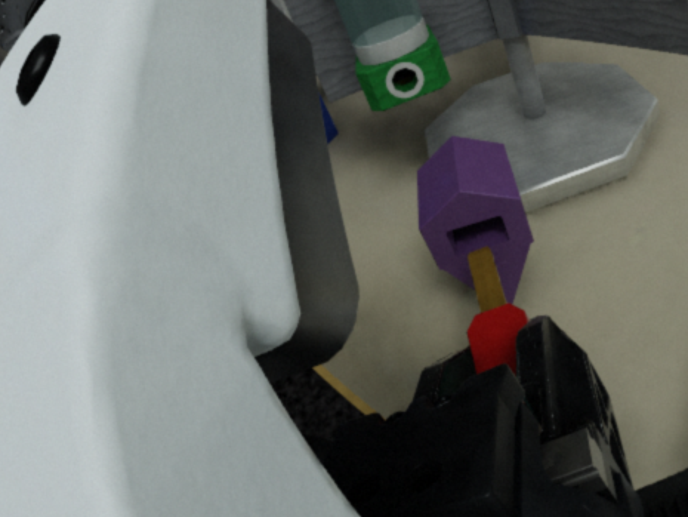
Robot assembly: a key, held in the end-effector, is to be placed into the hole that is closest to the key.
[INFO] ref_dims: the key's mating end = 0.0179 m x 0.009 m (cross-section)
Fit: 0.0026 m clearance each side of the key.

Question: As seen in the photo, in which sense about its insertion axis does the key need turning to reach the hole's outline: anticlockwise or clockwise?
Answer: clockwise
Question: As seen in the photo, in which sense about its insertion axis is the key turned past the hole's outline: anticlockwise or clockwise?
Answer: anticlockwise
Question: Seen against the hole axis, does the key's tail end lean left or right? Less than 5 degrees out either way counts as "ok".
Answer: ok
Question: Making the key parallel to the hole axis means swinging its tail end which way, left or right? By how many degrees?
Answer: 3 degrees left
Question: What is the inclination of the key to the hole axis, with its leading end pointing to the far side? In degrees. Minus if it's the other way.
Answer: -7
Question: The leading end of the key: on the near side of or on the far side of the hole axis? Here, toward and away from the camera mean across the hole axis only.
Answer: Near side
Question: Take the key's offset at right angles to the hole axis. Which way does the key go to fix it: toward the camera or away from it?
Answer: Away from the camera, 6.7 mm.
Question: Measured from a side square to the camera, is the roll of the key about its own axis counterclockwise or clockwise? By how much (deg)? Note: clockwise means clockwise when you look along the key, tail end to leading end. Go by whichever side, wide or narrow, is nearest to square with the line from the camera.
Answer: 10 degrees counterclockwise
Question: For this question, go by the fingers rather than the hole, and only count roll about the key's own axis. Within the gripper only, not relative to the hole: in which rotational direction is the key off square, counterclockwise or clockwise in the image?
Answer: Clockwise
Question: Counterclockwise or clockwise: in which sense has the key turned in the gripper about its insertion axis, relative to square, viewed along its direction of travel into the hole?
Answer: Clockwise
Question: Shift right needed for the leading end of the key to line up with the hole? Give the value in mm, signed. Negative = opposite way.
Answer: 0.8
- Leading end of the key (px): (478, 250)
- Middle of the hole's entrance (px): (478, 236)
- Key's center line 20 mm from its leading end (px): (490, 293)
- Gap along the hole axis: 15.1 mm
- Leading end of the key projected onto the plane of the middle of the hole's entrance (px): (473, 224)
